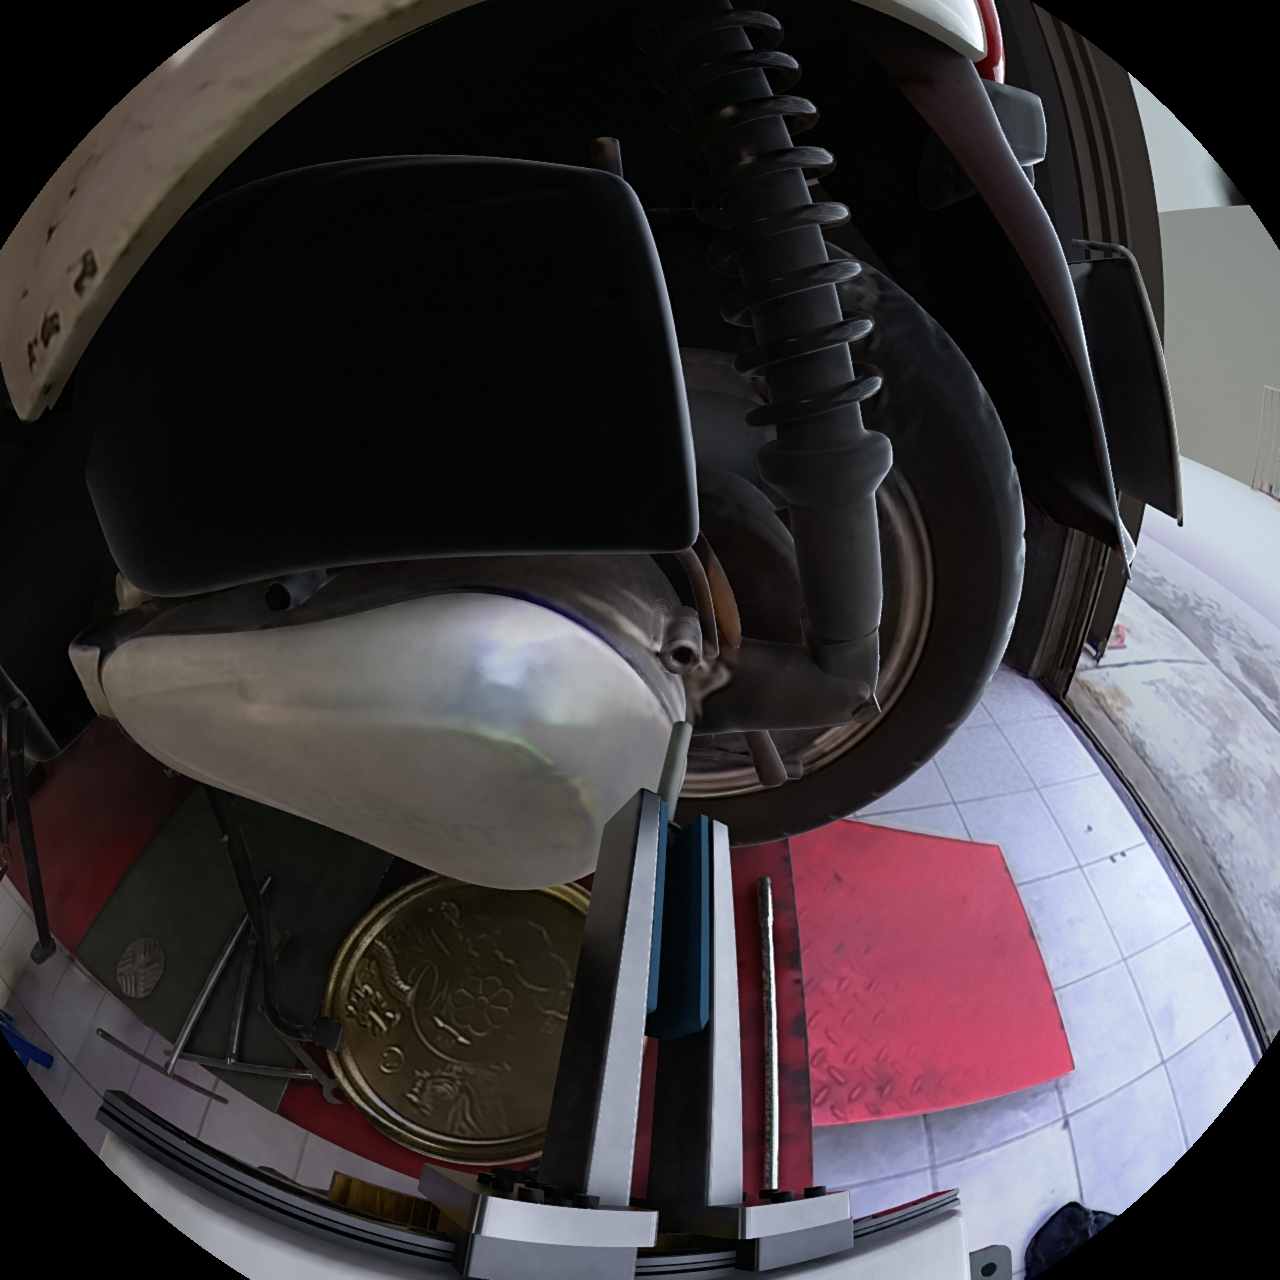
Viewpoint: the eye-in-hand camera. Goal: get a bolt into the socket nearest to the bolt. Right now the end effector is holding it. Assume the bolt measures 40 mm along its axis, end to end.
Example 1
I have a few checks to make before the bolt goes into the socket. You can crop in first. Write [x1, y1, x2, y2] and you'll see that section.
[570, 600, 800, 830]
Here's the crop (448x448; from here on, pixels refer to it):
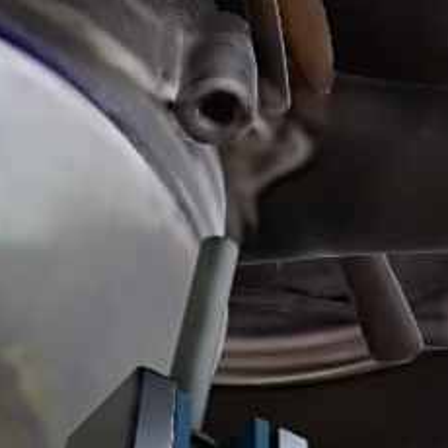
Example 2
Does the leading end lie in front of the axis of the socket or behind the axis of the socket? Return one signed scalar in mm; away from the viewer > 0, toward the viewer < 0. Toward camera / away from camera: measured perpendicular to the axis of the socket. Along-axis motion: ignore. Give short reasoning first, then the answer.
Leading end at (219, 245), socket at (215, 113)
Gap along the axis ≈ 33.3 mm
Pushed straight in, it lands at (226, 125)
Its miss has a component of 11.5 px away from the viewer
Scale that way ≈ 4.62 px/mm
Offset = 11.5 / 4.62 = 2.5 mm
Answer: 2.5
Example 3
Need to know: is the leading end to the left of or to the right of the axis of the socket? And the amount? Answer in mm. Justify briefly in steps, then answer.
Leading end at (219, 245), socket at (215, 113)
Gap along the axis ≈ 33.3 mm
Pushed straight in, it lands at (226, 125)
Its miss has a component of 12.0 px to the right
Scale that way ≈ 5.53 px/mm
Offset = 12.0 / 5.53 = 2.2 mm
Answer: 2.2 mm right
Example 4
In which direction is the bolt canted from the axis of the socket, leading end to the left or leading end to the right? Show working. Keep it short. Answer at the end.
Leading end at (219, 245)
20 mm back along its center line: (195, 355)
If it were straight, that would be at (214, 337)
The difference has a component of 17.6 px to the left
At about 7.1 px/mm, that's 17.6 / 7.1 = 2.5 mm
Its back end leans asin(2.5 / 20) = 7° that way, so its leading end points to the right
Answer: Right
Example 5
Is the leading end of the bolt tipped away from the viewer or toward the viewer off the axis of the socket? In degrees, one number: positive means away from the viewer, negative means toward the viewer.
-14
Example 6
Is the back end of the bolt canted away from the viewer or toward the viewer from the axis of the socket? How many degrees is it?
14° away
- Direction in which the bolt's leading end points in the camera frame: [0.22, -0.69, 0.69]
